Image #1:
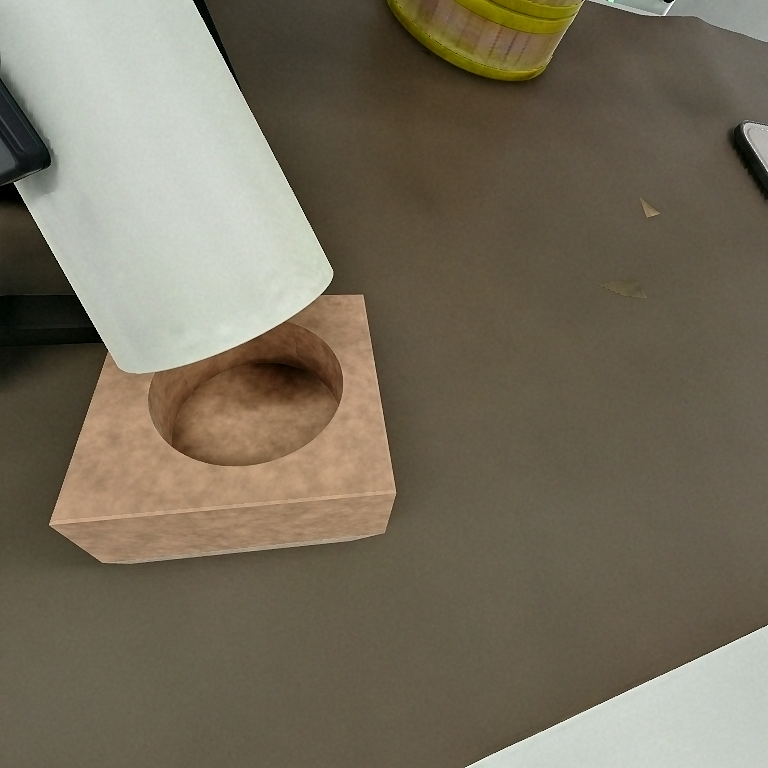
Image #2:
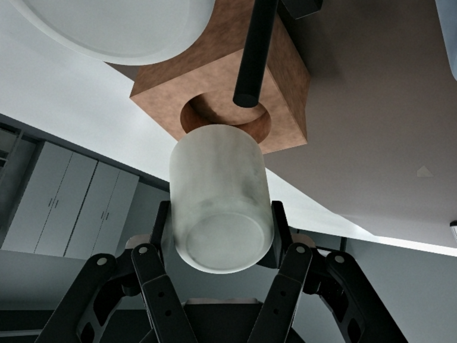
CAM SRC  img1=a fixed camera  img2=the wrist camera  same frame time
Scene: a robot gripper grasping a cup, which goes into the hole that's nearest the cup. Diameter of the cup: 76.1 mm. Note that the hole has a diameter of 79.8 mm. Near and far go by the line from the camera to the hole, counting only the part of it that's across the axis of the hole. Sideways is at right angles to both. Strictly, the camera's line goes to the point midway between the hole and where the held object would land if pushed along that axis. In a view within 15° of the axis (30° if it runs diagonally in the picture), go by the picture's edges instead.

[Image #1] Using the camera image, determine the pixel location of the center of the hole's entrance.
x=249, y=382
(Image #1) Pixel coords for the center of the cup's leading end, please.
x=229, y=310
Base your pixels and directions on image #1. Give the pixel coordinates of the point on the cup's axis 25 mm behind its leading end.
x=190, y=238
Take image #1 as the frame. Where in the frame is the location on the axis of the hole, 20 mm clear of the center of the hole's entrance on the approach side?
x=242, y=350
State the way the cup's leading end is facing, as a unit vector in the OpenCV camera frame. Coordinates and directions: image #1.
[0.30, 0.81, 0.51]
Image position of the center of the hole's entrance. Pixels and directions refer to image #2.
x=225, y=124
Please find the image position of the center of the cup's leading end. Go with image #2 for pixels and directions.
x=217, y=168
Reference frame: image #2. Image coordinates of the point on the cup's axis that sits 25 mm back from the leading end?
x=218, y=185
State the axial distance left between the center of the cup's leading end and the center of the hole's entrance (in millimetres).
44 mm
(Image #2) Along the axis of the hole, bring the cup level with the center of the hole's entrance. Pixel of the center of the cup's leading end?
x=221, y=125
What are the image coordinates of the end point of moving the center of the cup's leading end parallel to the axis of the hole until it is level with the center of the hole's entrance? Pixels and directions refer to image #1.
x=248, y=389
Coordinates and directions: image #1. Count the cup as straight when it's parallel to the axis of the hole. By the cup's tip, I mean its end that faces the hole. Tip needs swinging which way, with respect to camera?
Away from the camera.
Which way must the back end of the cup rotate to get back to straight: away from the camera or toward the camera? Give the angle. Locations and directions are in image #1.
Toward the camera, 26°
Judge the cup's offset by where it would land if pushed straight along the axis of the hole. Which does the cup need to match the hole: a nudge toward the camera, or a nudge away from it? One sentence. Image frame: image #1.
It needs a nudge away from the camera.
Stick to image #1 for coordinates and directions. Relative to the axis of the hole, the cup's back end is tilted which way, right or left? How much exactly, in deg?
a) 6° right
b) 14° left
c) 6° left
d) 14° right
b
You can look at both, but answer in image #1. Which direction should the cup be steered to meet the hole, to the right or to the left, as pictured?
It should be steered to the right.
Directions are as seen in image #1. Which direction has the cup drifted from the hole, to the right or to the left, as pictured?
It has drifted to the left.
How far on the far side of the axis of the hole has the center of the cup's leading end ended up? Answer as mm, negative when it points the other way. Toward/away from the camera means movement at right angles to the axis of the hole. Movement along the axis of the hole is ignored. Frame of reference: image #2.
+2
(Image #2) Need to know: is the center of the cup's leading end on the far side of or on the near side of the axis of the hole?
Far side
